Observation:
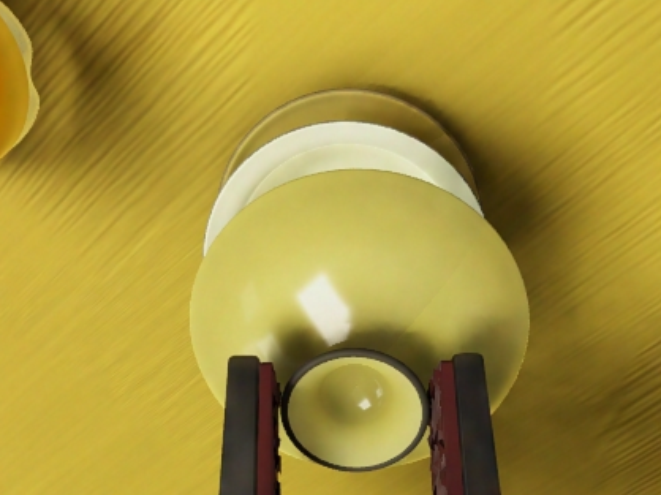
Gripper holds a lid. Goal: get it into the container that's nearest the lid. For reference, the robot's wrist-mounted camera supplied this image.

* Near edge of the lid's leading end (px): (375, 167)
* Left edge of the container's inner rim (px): (208, 257)
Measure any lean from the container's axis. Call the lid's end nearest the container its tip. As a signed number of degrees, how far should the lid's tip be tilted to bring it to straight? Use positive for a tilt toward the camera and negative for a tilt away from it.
-3°
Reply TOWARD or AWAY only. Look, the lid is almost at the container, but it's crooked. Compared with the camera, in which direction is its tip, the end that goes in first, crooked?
TOWARD
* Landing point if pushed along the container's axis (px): (364, 242)
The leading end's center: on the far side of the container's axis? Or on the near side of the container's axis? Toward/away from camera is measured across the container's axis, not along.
Near side
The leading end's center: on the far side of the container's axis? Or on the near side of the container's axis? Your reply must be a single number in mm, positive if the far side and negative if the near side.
-9.7
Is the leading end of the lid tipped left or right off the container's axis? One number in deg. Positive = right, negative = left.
-1
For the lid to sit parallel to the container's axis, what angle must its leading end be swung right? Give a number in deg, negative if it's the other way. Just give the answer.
1
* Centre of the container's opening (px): (346, 270)
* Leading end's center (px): (358, 334)
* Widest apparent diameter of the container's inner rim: 279 px
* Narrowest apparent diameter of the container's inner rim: 263 px
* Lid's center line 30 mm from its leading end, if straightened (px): (353, 403)
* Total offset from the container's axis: 10.7 mm
